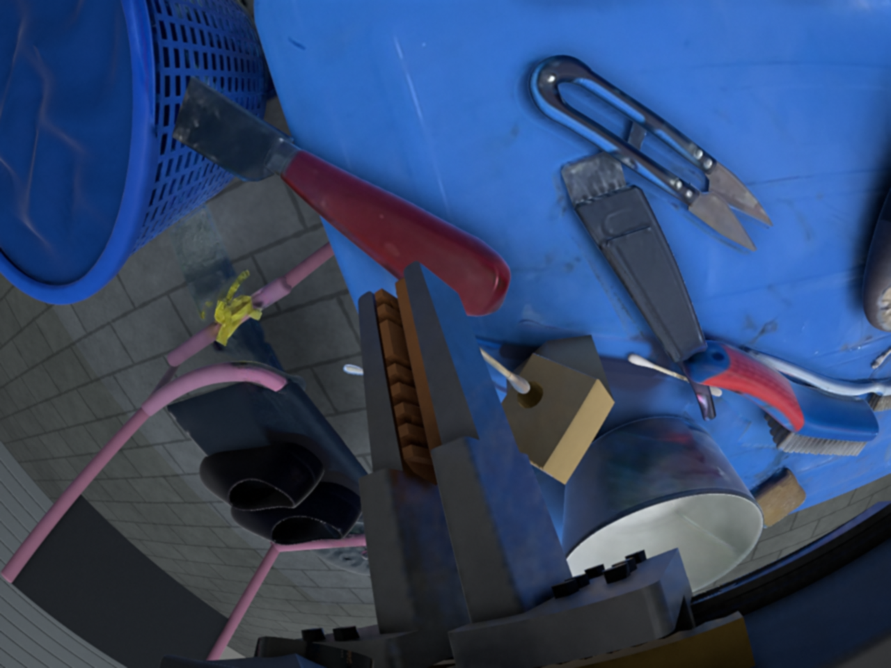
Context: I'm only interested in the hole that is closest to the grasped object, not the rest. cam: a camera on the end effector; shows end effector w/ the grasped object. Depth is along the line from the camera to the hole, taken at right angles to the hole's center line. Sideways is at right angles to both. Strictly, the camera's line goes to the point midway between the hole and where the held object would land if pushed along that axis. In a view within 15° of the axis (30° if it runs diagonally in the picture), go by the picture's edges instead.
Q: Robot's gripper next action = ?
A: Swing the grasped object's tail end 3° up in the image and 8° farther from the camera, pivoting on its leading end. Shift the grasped object 2 mm farther from the camera. Then guide it straight in.
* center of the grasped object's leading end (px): (526, 389)
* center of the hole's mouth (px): (530, 394)
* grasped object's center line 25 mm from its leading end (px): (493, 362)
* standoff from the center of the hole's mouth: 7 mm
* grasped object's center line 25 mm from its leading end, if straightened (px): (489, 353)
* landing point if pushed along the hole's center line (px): (534, 397)
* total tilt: 9°
